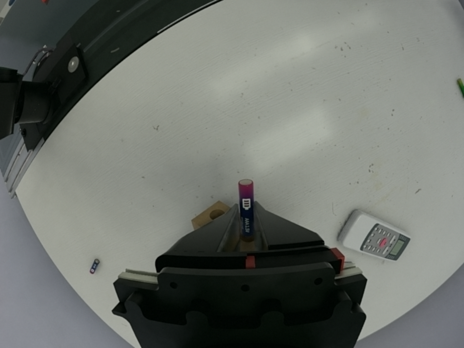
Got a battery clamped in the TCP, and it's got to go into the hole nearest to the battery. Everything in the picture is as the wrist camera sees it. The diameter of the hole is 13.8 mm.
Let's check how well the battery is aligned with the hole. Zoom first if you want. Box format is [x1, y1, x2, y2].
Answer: [190, 170, 290, 270]
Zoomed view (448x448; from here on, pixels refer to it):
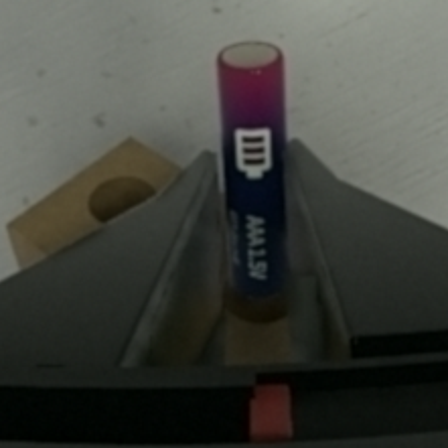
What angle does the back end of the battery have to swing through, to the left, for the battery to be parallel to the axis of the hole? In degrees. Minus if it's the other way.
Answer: -1
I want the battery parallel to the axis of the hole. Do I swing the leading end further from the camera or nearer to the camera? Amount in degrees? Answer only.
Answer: 10 degrees further
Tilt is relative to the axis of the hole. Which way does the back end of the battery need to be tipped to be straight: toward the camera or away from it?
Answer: The back end needs to be tipped toward the camera.
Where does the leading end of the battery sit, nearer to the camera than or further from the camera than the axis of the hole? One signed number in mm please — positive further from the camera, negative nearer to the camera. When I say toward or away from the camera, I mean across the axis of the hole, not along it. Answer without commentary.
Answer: -1.7
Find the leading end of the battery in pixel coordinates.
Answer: (260, 285)
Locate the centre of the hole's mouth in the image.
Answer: (261, 292)
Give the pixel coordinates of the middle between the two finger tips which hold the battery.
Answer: (258, 224)
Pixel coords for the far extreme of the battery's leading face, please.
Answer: (260, 267)
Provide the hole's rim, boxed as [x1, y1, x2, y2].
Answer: [222, 263, 300, 323]
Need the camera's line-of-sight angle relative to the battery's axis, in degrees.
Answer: 49
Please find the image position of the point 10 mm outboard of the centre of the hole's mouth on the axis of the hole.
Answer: (260, 256)
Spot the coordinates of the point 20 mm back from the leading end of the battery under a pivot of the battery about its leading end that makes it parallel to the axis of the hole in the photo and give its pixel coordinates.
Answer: (258, 206)
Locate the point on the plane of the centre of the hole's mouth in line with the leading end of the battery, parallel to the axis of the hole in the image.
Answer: (261, 300)
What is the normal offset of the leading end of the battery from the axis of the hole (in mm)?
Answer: 1.7
